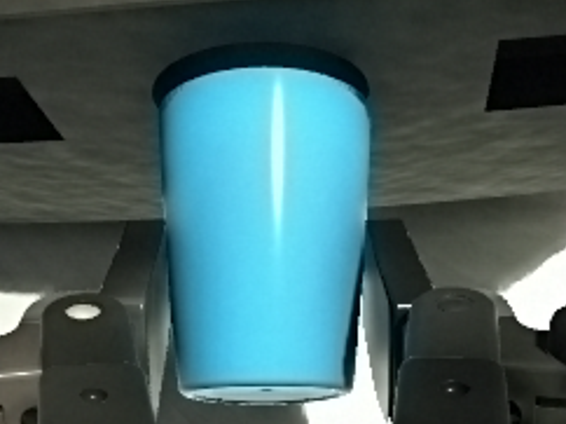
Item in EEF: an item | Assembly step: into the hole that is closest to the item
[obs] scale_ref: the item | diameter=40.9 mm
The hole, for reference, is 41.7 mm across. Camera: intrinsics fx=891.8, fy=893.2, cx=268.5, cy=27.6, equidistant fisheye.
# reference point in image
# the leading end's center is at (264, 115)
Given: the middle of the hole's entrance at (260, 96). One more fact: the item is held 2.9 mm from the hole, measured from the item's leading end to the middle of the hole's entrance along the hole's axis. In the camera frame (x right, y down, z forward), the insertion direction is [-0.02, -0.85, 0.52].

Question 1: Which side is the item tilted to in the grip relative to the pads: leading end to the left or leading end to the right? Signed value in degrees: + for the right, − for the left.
1
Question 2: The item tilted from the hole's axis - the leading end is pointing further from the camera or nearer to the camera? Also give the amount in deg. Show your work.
If it were straight, the item would be seen about 64° from end-on
It's seen about 65° from end-on
Its tail end leans 65 - 64 = 1° further from the camera, so its leading end points nearer to the camera
=> 1° nearer
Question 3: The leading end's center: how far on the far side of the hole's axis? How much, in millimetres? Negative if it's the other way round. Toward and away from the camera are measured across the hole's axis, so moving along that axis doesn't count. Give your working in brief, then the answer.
Leading end at (264, 115), hole at (260, 96)
Gap along the axis ≈ 2.9 mm
Pushed straight in, it lands at (264, 102)
Its miss has a component of 5.4 px further from the camera
Scale that way ≈ 2.32 px/mm
Offset = 5.4 / 2.32 = 2.3 mm
=> 2.3
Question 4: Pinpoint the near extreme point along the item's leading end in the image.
(264, 65)
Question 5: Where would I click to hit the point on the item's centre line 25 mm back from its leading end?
(265, 239)
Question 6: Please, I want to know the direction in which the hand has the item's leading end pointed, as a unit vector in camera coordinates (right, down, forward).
[-0.01, -0.86, 0.51]
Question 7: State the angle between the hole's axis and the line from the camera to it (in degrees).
63
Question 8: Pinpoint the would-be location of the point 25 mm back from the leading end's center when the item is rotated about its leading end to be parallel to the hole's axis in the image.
(266, 239)
